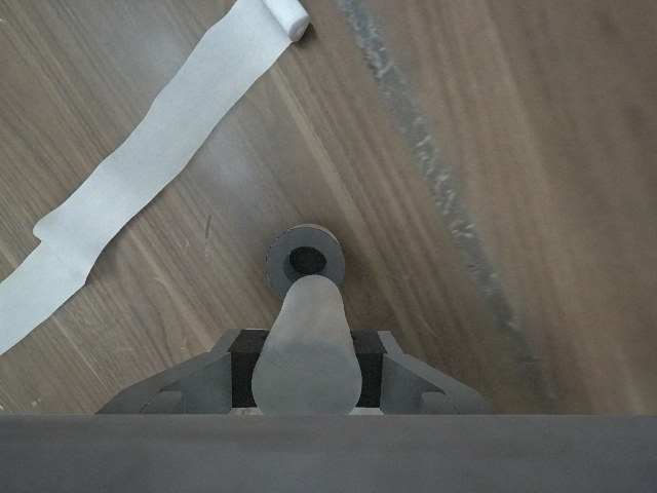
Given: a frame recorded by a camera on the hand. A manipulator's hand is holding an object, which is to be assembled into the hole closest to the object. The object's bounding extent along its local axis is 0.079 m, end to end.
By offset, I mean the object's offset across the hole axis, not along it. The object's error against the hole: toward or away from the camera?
Away
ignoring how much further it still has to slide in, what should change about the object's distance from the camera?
make it closer
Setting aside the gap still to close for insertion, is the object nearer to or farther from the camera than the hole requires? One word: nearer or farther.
farther
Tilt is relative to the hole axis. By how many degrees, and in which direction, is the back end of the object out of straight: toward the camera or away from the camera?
3°, toward the camera
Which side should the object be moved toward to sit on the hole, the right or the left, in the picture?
left
